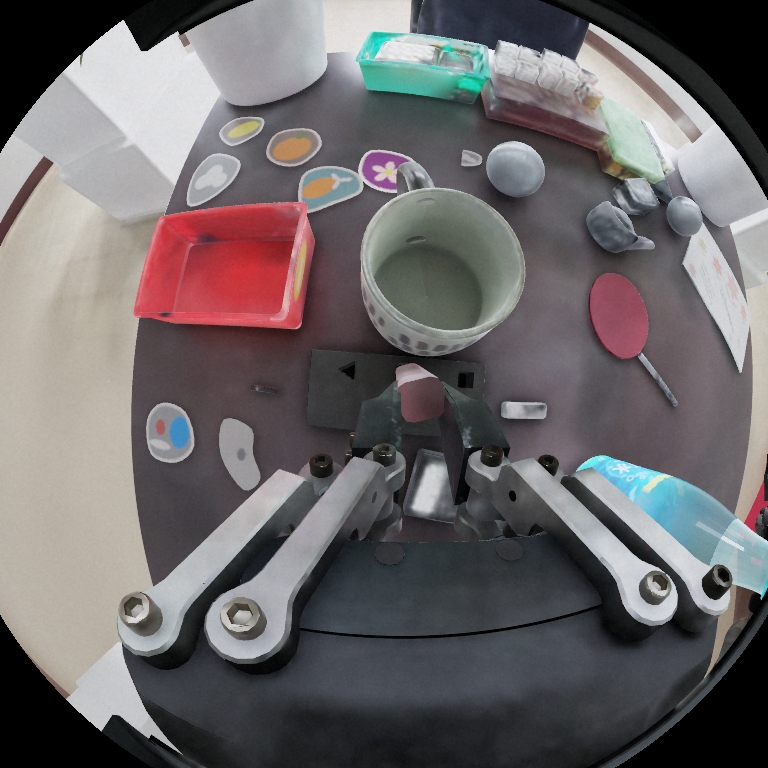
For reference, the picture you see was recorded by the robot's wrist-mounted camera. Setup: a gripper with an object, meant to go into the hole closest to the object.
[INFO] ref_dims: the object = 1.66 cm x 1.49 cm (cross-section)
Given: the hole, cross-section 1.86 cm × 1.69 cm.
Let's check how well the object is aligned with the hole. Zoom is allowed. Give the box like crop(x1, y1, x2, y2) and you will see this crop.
crop(360, 330, 460, 430)
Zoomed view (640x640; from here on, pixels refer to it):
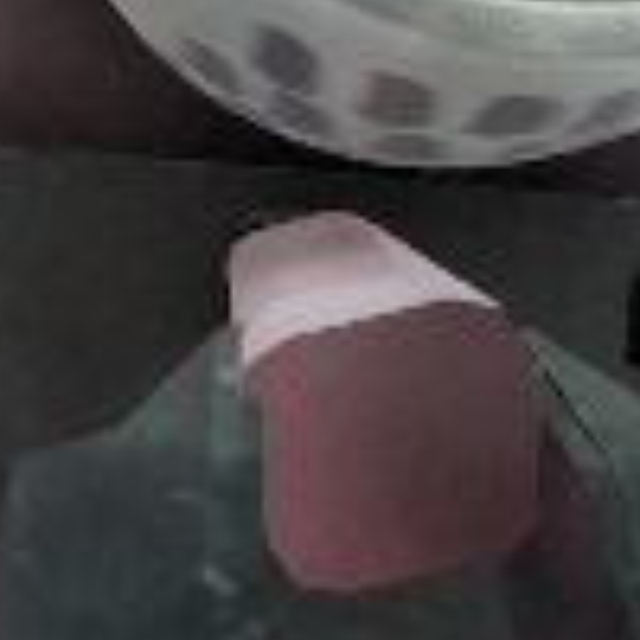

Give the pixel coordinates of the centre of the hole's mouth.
(309, 286)

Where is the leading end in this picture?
(308, 285)

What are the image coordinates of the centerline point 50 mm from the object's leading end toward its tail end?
(334, 331)

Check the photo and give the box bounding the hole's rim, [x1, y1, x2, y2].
[224, 209, 393, 364]

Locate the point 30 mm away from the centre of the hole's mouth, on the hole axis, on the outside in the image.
(335, 273)

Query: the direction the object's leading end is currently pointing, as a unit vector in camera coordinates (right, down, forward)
[0.03, -0.11, 0.99]

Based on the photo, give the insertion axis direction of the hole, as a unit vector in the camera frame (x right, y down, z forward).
[-0.01, 0.01, 1.00]

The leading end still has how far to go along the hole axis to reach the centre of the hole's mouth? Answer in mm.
Hard to tell from nearly end-on: roughly 0 to 16 mm. A side view would settle it.

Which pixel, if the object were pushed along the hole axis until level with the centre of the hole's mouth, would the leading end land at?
(307, 286)

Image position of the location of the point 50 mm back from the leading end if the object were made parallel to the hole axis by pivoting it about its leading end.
(357, 260)

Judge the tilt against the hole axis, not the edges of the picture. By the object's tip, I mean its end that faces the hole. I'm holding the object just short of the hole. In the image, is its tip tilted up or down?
Up

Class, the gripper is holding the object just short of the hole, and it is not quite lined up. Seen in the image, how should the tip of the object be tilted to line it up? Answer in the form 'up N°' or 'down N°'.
down 7°

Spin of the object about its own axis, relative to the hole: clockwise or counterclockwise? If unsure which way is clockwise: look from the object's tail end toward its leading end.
Counterclockwise

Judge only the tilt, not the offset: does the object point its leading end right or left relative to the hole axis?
Right

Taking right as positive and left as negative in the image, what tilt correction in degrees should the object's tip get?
-2°

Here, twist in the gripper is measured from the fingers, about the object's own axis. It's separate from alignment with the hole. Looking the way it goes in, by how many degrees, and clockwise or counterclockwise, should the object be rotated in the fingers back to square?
It should be rotated 16° clockwise back to square.

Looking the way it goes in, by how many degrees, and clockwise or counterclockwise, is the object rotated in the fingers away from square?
It's rotated 16° counterclockwise away from square.
